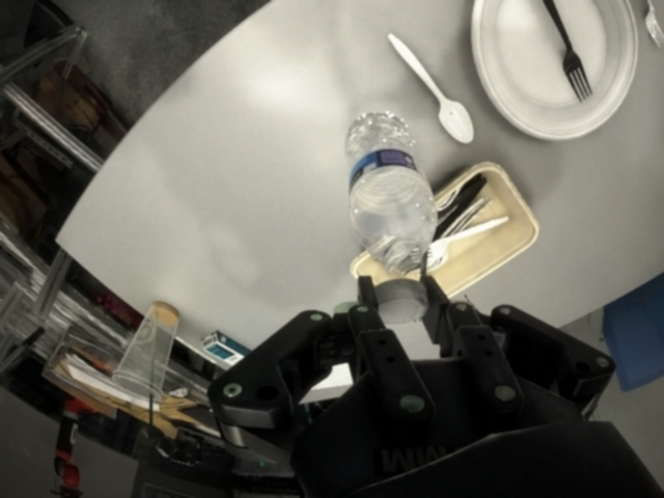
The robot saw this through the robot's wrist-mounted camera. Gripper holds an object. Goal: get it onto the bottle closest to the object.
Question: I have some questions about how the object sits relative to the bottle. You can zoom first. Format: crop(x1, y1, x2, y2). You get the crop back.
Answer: crop(350, 200, 470, 320)
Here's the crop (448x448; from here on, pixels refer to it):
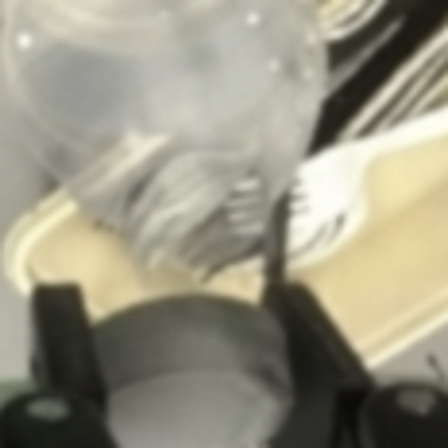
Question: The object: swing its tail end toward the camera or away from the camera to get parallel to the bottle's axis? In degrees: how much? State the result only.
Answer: toward, 11°
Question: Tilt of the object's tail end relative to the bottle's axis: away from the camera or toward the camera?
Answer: away
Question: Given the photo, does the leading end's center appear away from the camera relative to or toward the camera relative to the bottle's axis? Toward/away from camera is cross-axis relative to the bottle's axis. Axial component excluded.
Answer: toward
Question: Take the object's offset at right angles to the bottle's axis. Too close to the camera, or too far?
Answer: Too close.
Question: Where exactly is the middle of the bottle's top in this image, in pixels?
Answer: (204, 253)
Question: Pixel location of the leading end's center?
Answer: (178, 345)
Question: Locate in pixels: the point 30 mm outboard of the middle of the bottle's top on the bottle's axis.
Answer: (231, 408)
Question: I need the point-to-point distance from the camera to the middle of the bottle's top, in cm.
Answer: 18.4 cm
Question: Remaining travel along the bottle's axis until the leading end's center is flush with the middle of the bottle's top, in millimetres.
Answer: 23 mm
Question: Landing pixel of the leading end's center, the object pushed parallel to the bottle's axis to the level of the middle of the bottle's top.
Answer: (161, 231)
